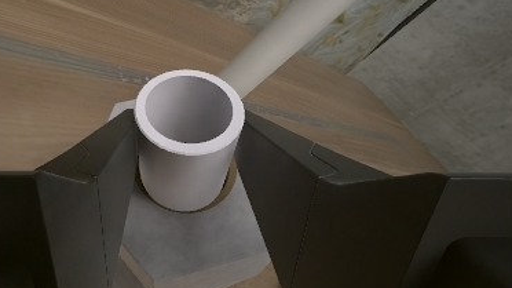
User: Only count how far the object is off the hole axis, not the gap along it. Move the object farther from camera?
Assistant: Yes
